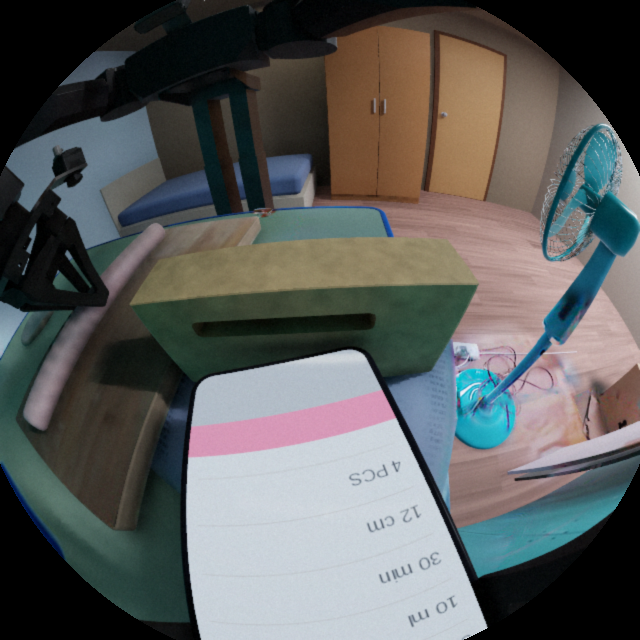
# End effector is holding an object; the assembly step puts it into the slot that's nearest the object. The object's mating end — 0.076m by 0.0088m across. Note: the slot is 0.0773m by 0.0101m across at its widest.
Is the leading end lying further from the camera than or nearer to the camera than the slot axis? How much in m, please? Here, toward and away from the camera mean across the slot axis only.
further, 0.014 m
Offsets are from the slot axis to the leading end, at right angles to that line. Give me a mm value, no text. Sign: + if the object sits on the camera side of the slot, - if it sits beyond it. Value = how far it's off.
-14
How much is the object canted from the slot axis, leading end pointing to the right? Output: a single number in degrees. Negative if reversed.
-8
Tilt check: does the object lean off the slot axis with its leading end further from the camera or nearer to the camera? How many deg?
further, 14°
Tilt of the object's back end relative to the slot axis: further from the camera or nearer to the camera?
nearer
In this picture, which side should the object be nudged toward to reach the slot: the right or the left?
It should be nudged toward the left.
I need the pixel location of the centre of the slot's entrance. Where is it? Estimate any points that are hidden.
x=278, y=326
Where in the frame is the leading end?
x=279, y=365
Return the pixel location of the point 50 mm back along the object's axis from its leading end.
x=297, y=481
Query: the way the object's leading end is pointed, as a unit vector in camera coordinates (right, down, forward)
[-0.21, -0.58, 0.79]
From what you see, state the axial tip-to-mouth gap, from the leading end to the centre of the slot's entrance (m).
0.010 m
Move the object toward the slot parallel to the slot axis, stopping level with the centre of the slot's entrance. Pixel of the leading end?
x=280, y=346
